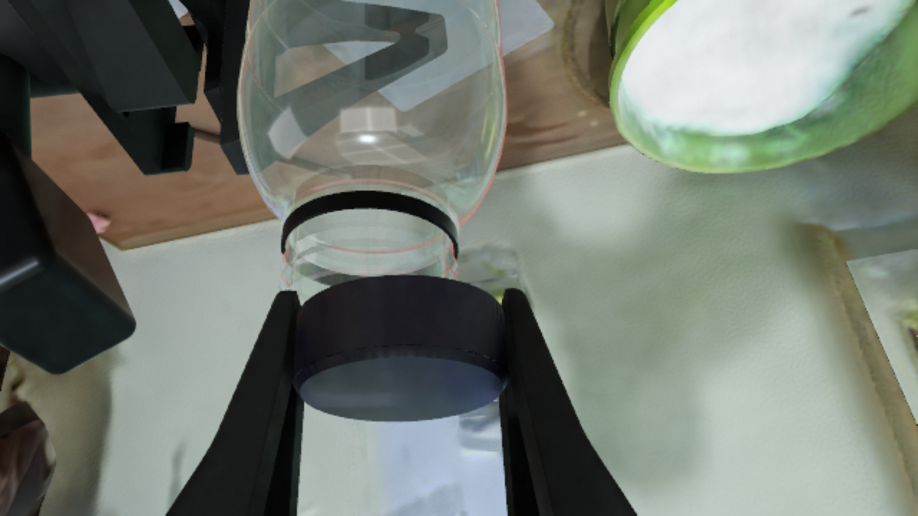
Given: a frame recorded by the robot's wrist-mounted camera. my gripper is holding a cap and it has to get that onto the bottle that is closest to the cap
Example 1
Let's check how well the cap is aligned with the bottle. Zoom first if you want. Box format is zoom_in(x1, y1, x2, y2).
zoom_in(160, 76, 600, 516)
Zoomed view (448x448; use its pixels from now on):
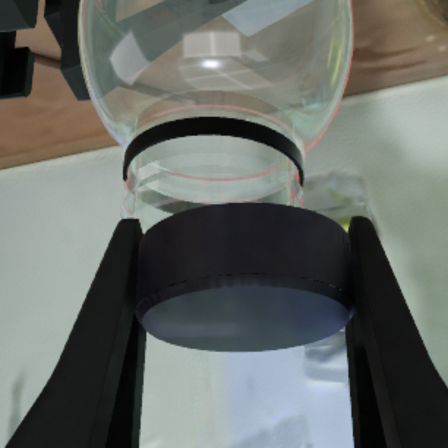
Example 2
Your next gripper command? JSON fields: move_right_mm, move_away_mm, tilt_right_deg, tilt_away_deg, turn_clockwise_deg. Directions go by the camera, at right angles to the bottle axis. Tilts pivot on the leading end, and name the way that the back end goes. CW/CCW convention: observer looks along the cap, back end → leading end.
{"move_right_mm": -6.6, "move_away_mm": 14.9, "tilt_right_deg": -1, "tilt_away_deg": 1, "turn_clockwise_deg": 0}
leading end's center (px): (246, 250)
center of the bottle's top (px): (212, 235)
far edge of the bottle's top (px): (213, 269)
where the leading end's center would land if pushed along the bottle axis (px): (246, 204)
